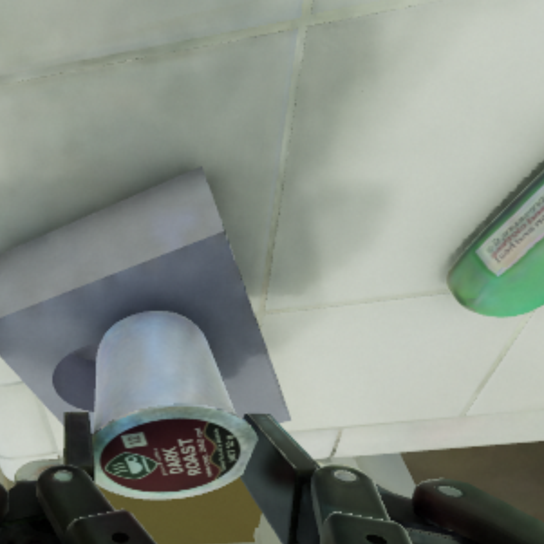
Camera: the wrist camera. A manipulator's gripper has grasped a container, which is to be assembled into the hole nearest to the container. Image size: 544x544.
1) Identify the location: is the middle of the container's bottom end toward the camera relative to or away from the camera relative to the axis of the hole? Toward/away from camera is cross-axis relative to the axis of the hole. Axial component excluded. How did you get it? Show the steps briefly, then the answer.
Leading end at [149, 345], hole at [108, 380]
Gap along the axis ≈ 0.4 mm
Pushed straight in, it lands at [149, 344]
Its miss has a component of 31.5 px toward the camera
Scale that way ≈ 1.76 px/mm
Offset = 31.5 / 1.76 = 17.9 mm
Answer: toward

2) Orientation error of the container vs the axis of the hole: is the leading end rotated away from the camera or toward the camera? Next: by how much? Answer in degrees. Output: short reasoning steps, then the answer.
If it were straight, the container would be seen about 48° from end-on
It's seen about 47° from end-on
Its rear end leans 48 - 47 = 1° toward the camera, so its leading end points away from the camera
Answer: away, 1 deg

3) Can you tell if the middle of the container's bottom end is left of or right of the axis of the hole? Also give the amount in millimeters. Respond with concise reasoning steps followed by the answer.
Leading end at [149, 345], hole at [108, 380]
Gap along the axis ≈ 0.4 mm
Pushed straight in, it lands at [149, 344]
Its miss has a component of 44.6 px right
Scale that way ≈ 2.76 px/mm
Offset = 44.6 / 2.76 = 16.2 mm
Answer: right, 16.2 mm

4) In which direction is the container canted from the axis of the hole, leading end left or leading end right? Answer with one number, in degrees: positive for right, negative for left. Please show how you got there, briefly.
Leading end at [149, 345]
30 mm back along its center line: [161, 414]
If it were straight, that would be at [160, 415]
The difference has a component of 1.0 px right
At about 3.24 px/mm, that's 1.0 / 3.24 = 0.3 mm
Its rear end leans asin(0.3 / 30) = 1° that way, so its leading end points left
Answer: -1

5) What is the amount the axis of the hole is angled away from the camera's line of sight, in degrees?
52 deg

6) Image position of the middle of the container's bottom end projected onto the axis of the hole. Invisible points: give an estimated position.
[108, 380]

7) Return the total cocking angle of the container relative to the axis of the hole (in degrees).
1 deg
